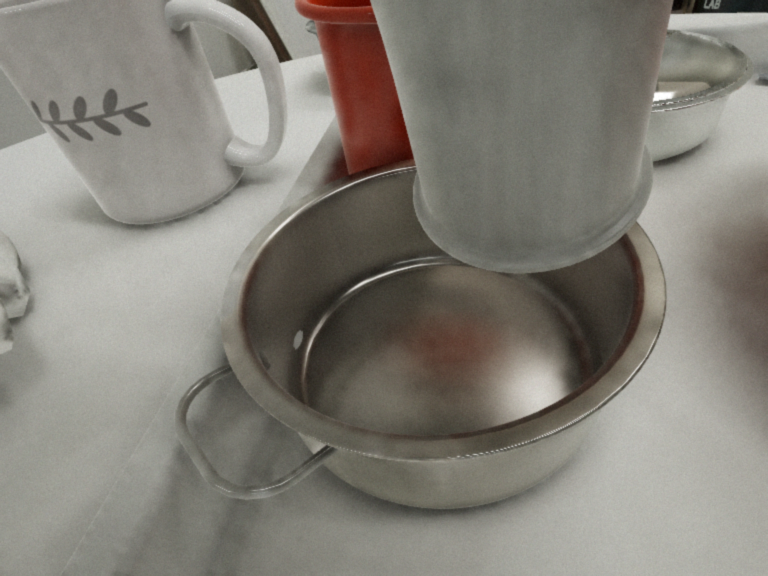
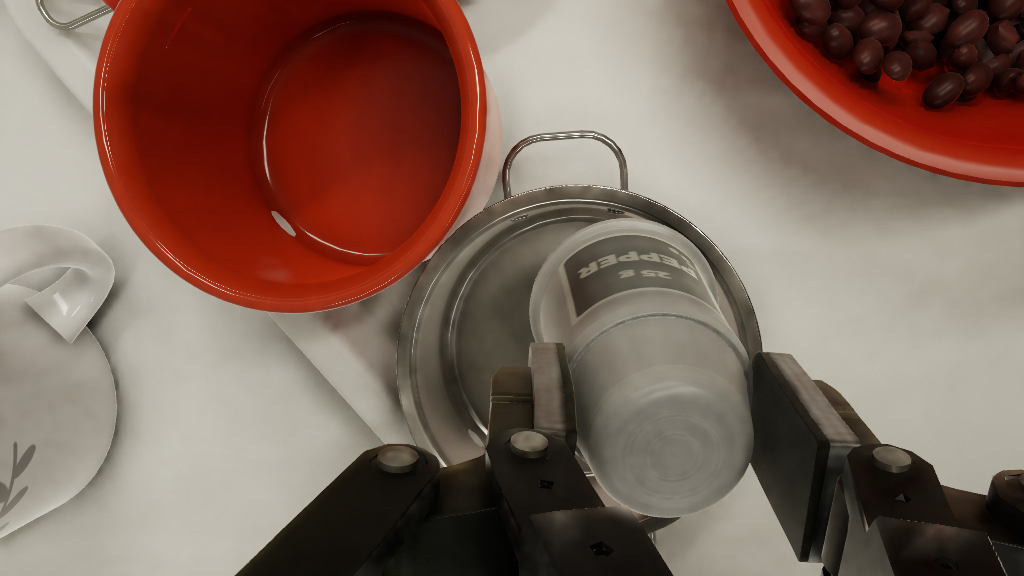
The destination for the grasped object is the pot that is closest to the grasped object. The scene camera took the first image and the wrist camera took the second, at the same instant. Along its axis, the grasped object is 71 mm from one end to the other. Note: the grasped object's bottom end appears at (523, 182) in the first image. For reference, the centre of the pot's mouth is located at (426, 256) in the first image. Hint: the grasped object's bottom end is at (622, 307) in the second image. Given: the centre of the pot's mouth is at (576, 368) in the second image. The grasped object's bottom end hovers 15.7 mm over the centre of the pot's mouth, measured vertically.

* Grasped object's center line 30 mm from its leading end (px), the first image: (517, 45)
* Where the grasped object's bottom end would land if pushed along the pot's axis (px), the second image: (621, 301)
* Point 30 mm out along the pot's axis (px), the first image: (412, 136)
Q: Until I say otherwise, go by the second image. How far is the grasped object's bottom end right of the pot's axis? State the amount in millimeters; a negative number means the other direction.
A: 11.9
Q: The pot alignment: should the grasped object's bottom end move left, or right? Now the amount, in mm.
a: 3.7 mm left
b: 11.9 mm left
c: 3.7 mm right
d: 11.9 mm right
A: b
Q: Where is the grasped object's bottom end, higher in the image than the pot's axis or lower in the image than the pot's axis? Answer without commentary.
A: Higher
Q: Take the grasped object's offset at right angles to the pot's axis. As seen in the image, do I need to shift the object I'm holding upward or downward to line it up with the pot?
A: downward
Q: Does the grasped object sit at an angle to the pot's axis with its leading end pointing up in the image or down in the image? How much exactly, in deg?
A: Up, 15 degrees
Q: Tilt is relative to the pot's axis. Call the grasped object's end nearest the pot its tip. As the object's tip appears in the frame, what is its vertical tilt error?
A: Tip tilted up
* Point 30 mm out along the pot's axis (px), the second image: (572, 390)
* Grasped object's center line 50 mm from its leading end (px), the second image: (654, 399)
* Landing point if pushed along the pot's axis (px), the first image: (519, 241)
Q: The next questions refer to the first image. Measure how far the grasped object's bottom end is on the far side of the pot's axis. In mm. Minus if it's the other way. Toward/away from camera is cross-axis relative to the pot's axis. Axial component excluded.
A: 4.6
